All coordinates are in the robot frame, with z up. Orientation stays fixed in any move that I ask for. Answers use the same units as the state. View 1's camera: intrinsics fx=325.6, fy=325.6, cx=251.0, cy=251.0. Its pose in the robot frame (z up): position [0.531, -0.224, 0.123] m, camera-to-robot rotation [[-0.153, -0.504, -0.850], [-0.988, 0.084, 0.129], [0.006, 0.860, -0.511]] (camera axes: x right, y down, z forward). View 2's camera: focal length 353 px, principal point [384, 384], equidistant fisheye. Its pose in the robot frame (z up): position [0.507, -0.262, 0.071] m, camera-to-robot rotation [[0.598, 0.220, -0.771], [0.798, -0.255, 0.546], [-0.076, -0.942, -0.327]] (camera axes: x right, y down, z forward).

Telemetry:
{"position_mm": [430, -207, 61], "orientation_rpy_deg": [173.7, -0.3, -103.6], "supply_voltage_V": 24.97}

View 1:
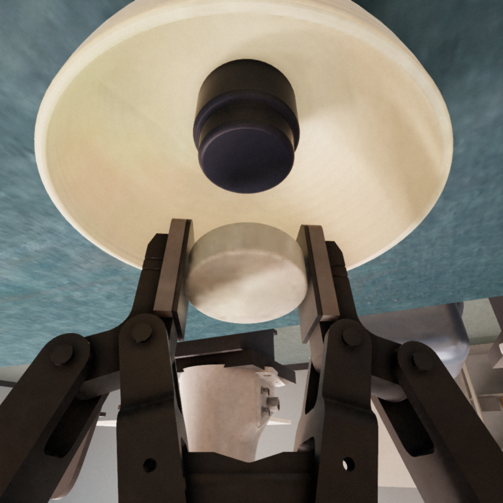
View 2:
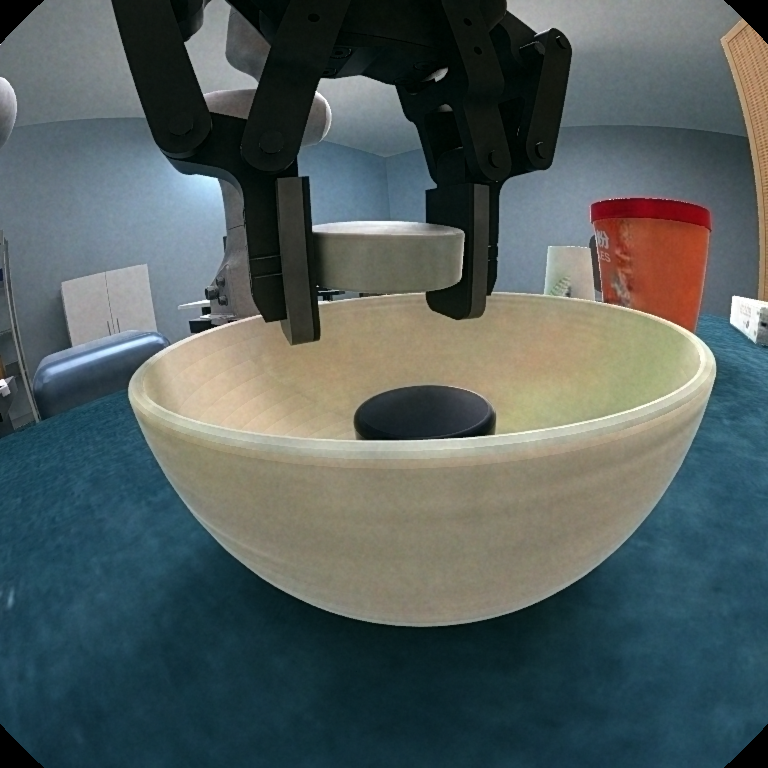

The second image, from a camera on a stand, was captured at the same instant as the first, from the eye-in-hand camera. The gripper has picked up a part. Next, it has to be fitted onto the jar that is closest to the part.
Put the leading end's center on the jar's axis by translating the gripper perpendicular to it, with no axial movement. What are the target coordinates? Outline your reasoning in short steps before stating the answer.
Now at [430, -207, 61]
Move by [16, -3, 0]
x: 430 + 16 = 446
y: -207 - 3 = -210
z: 61 + 0 = 61
So: [446, -210, 61]
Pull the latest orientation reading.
[173.7, -0.3, -103.6]
